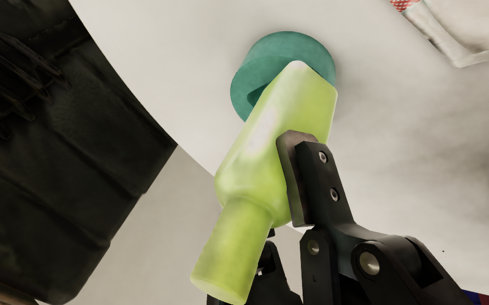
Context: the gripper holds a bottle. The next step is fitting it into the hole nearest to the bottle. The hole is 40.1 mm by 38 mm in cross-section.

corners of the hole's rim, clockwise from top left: (243, 96), (285, 72), (315, 111), (273, 128)
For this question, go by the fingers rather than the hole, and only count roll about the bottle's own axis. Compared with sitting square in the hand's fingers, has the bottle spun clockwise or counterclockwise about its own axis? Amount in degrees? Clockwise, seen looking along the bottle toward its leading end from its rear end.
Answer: 4° counterclockwise
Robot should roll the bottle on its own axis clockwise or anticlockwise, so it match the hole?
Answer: clockwise
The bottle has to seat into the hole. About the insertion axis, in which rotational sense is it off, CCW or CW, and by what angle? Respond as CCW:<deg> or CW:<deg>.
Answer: CCW:16
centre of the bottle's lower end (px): (298, 93)
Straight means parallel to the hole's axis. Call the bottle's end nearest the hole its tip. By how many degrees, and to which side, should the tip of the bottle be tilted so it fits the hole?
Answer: 4° to the left
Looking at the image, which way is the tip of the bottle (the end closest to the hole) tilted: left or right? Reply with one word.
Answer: right
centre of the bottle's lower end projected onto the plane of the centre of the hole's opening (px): (301, 83)
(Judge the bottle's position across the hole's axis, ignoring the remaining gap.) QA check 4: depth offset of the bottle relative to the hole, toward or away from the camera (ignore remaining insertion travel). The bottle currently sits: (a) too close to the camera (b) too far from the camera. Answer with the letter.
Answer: a
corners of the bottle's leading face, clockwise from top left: (296, 54), (342, 93), (300, 125), (259, 93)
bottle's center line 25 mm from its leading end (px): (289, 117)
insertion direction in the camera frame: [0.29, -0.70, 0.65]
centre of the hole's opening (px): (278, 103)
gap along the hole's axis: 12.1 mm
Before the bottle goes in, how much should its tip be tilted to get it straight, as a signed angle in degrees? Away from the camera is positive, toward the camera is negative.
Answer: -2°
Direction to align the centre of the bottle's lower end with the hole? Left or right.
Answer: left
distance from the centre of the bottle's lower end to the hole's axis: 25.2 mm
